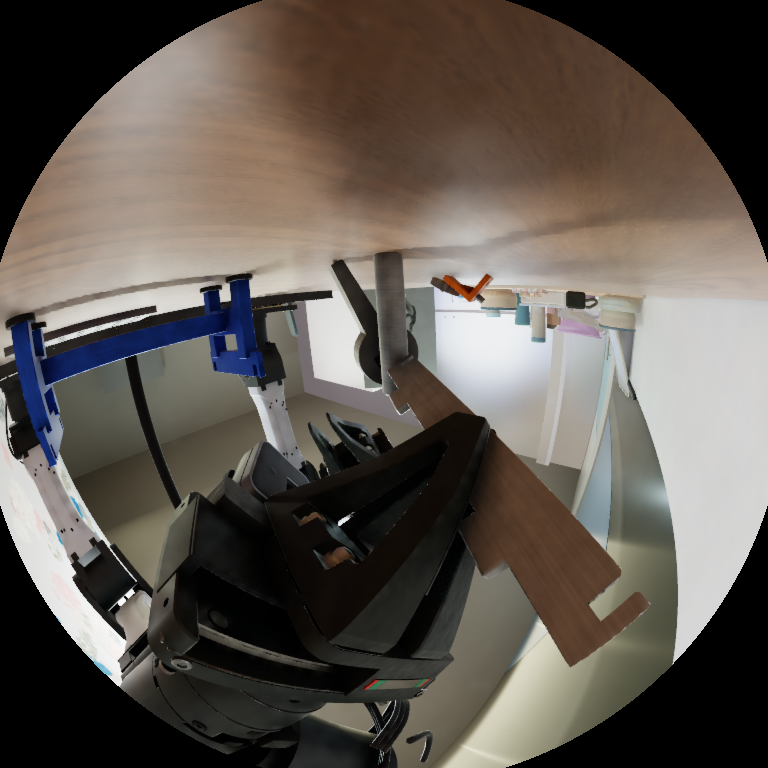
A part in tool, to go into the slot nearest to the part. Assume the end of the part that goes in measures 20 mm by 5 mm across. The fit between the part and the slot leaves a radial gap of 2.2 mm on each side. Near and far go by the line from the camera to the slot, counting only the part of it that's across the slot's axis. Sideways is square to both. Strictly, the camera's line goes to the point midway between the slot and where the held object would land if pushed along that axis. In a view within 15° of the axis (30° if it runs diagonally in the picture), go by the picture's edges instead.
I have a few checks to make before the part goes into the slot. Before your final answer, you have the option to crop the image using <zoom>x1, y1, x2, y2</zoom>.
<zoom>360, 310, 470, 420</zoom>
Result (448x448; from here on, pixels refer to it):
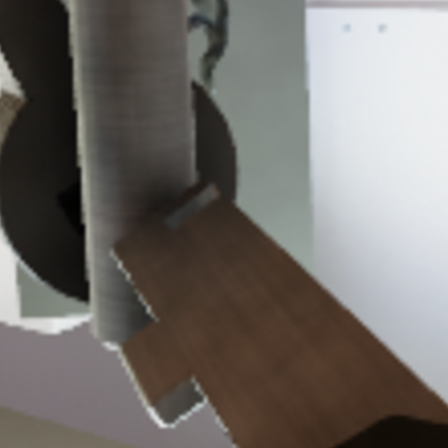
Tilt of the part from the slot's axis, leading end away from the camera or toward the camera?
Away
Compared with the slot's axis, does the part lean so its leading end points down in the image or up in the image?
Up
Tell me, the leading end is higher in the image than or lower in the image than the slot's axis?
Lower
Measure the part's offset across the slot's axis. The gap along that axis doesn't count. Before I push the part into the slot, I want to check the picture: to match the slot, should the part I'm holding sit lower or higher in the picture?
higher
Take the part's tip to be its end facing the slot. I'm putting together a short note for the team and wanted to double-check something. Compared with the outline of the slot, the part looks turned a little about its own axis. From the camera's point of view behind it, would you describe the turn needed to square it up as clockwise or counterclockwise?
Clockwise
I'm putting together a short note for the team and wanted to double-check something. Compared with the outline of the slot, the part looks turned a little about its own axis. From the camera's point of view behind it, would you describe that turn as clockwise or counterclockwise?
Counterclockwise
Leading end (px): (164, 222)
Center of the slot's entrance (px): (121, 183)
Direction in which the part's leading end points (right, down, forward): [-0.19, -0.35, 0.92]
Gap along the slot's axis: 27.9 mm
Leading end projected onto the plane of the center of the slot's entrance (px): (116, 192)
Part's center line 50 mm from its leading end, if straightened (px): (292, 304)
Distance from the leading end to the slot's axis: 1.9 mm
